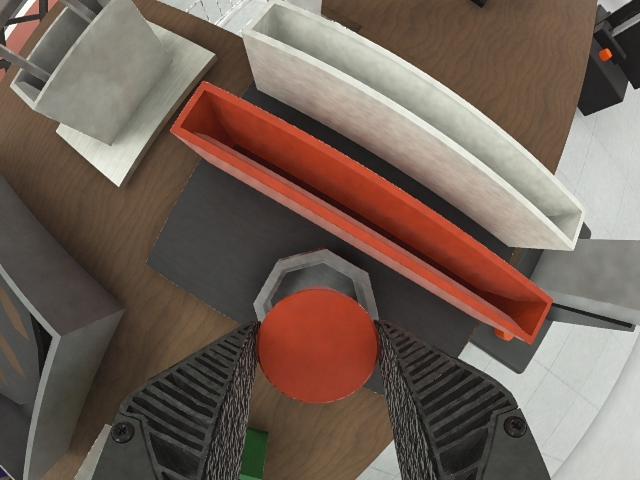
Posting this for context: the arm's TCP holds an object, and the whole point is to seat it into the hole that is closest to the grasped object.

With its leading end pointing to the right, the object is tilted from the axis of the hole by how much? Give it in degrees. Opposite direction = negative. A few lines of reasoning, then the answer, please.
Leading end at [317, 322]
30 mm back along its center line: [317, 347]
If it were straight, that would be at [322, 347]
The difference has a component of 5.0 px to the left
At about 3.02 px/mm, that's 5.0 / 3.02 = 1.7 mm
Its rear end leans asin(1.7 / 30) = 3° that way, so its leading end points to the right
Answer: 3

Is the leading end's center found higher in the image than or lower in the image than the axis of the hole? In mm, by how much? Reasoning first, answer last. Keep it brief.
Leading end at [317, 322], hole at [316, 312]
Gap along the axis ≈ 10.3 mm
Pushed straight in, it lands at [316, 316]
Its miss has a component of 4.2 px toward the bottom of the picture
Scale that way ≈ 2.11 px/mm
Offset = 4.2 / 2.11 = 2.0 mm
Answer: lower, 2.0 mm

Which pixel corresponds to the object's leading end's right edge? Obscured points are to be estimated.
[355, 322]

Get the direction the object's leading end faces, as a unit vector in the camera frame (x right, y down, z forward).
[-0.01, -0.02, 1.00]

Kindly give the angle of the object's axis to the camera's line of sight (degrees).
16°

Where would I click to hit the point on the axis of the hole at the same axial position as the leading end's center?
[318, 318]
